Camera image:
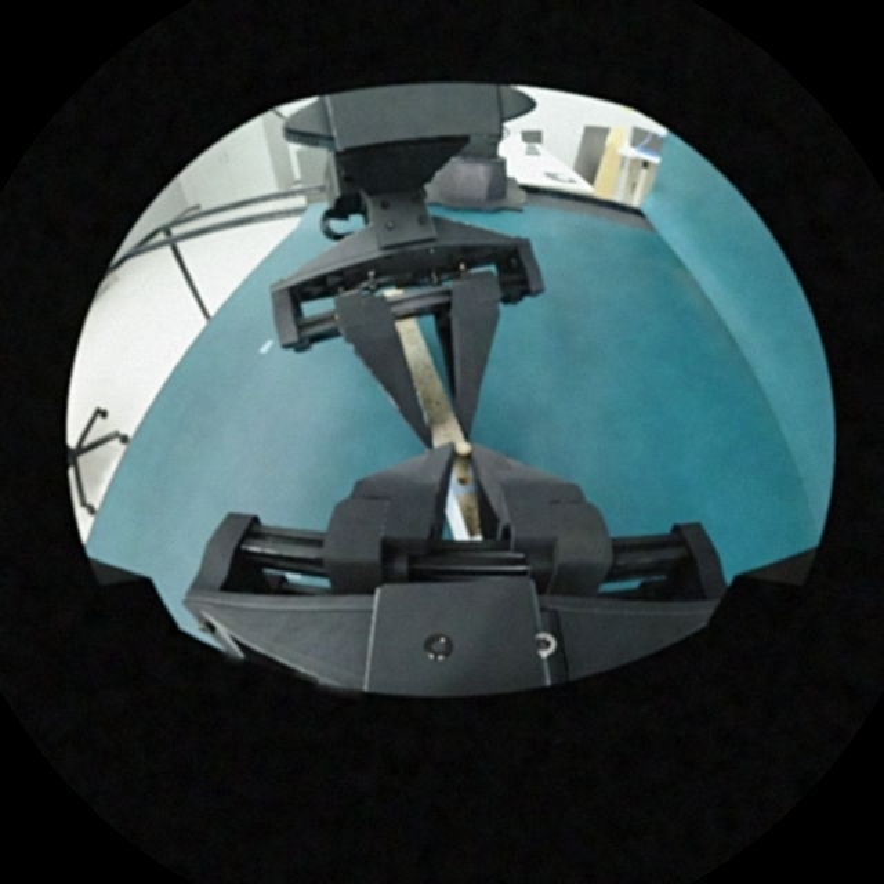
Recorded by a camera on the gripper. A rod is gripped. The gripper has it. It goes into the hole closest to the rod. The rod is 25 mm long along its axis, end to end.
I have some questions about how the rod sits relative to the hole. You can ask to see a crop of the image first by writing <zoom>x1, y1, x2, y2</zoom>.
<zoom>400, 400, 540, 540</zoom>
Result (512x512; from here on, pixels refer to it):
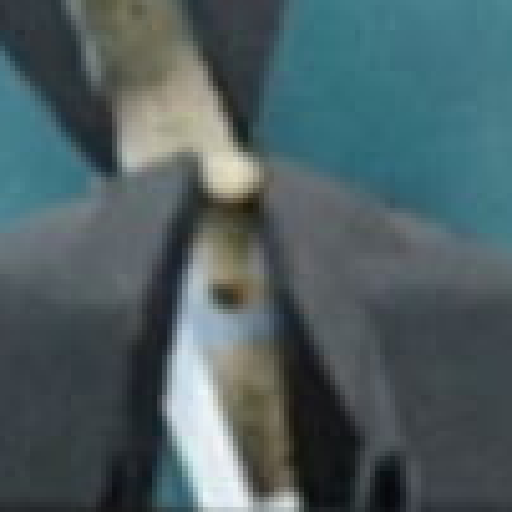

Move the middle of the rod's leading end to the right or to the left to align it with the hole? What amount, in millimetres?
Right, 2 mm

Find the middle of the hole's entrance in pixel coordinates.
(233, 289)

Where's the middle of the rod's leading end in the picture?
(223, 265)

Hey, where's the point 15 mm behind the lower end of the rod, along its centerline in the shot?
(228, 214)

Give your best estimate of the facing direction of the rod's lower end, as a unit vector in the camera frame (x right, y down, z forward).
[0.00, 0.53, 0.85]

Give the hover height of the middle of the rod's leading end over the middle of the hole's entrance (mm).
6 mm

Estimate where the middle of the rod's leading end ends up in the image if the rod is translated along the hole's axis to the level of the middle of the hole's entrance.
(221, 283)

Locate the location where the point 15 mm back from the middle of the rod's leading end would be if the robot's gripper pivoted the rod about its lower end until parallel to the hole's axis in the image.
(227, 212)
